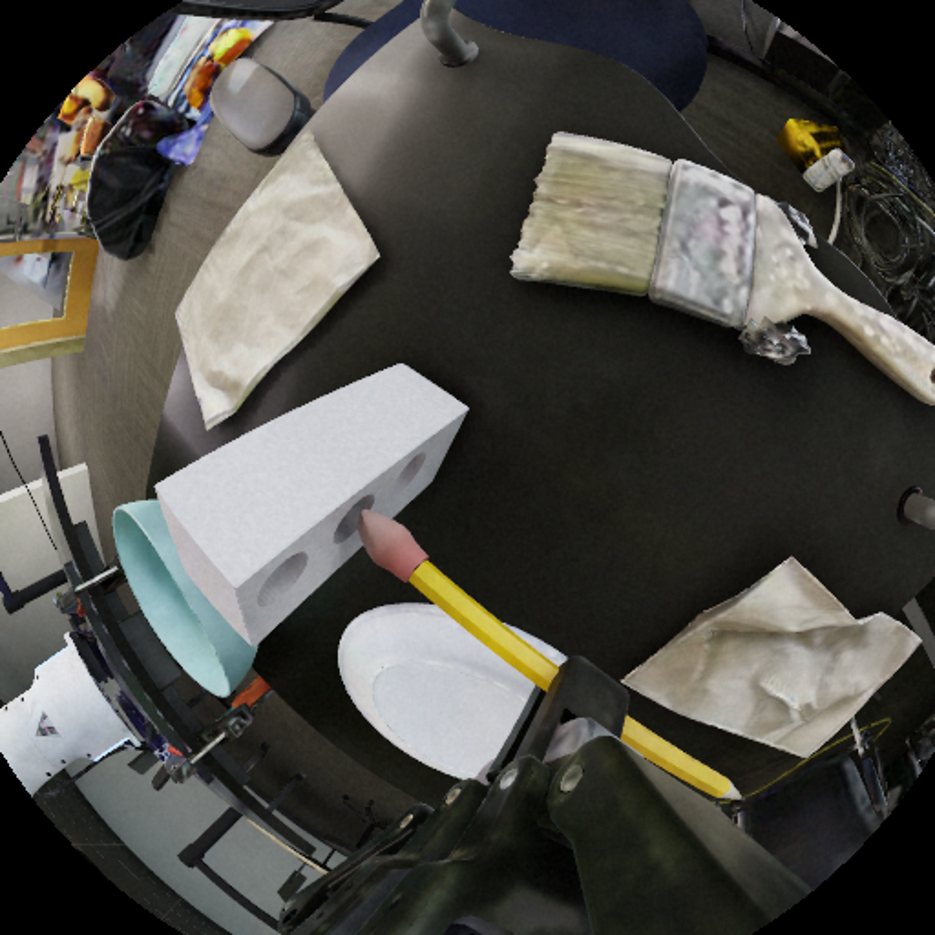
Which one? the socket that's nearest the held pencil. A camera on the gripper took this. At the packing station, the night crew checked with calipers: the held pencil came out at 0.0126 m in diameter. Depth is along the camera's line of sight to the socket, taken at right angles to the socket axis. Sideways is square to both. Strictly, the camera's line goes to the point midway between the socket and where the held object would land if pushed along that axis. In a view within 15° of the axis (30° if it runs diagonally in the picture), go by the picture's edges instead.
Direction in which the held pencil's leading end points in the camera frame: [-0.76, -0.61, 0.21]
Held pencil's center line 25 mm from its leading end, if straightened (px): [432, 573]
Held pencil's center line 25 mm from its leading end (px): [427, 578]
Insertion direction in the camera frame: [-0.80, -0.58, 0.13]
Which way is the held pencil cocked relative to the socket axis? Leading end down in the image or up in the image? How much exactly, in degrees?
4° up
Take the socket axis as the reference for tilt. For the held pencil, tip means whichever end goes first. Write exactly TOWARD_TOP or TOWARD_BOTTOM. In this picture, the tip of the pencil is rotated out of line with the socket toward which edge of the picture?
TOWARD_TOP
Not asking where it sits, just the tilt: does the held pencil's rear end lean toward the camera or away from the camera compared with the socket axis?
Toward
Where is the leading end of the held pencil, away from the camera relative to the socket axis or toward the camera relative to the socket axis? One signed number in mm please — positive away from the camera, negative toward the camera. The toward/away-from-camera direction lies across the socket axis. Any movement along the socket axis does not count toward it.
-1.5
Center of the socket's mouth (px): [354, 519]
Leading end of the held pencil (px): [360, 517]
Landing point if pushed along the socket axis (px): [356, 514]
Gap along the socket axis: 1.4 mm
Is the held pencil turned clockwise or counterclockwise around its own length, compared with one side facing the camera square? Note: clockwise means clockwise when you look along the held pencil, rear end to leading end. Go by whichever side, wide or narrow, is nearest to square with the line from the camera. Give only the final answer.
Clockwise
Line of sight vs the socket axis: 73°
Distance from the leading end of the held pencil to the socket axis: 2.2 mm
